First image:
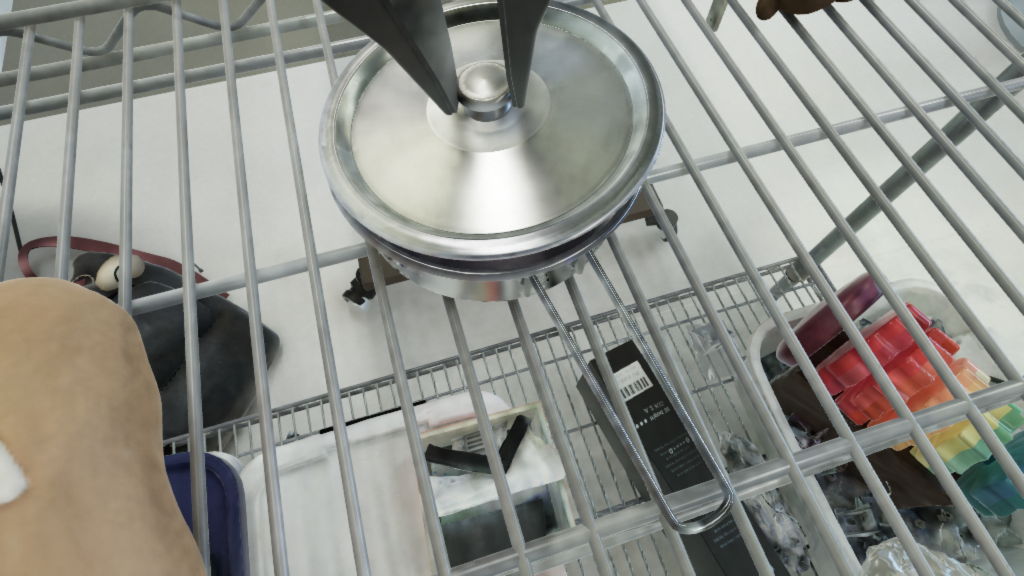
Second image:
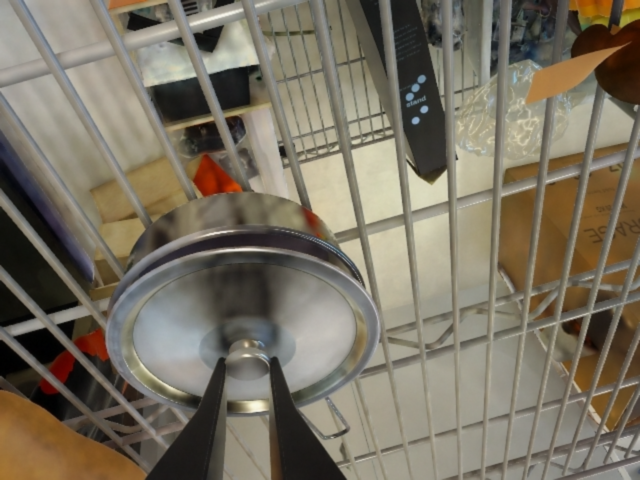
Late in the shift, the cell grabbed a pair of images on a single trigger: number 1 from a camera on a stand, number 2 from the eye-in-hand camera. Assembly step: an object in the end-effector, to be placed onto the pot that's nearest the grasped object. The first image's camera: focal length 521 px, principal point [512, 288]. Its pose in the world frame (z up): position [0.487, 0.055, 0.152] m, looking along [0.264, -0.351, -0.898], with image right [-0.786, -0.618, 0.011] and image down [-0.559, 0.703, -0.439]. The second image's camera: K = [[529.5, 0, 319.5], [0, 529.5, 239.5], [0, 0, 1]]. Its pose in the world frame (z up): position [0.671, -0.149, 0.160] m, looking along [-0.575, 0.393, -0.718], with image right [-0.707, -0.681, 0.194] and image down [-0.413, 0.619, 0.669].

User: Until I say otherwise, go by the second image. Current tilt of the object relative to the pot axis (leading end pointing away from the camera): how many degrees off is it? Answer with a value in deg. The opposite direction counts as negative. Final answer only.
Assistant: 1
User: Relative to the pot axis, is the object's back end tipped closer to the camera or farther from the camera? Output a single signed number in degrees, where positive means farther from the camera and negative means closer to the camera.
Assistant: -1
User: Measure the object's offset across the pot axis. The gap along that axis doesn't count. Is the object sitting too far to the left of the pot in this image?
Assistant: No
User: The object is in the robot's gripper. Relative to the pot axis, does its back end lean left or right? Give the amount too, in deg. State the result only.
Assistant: 5° left
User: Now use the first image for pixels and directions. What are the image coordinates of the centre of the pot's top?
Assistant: [487, 134]
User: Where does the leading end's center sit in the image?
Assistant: [489, 116]
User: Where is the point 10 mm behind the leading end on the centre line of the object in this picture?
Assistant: [485, 90]
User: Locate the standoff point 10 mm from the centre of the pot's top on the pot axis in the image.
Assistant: [485, 109]
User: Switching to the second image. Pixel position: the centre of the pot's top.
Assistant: [243, 325]
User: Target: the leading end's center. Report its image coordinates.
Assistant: [247, 339]
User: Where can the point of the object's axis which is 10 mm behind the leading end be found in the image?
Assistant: [248, 361]
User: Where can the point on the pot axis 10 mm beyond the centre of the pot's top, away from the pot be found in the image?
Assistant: [245, 346]
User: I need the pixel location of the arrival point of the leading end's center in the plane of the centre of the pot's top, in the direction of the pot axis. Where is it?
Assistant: [246, 324]
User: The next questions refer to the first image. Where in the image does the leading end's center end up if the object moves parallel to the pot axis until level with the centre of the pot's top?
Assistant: [490, 133]
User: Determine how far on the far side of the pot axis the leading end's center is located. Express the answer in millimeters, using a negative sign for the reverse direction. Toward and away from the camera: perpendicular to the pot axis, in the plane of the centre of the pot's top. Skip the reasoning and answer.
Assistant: 0.3
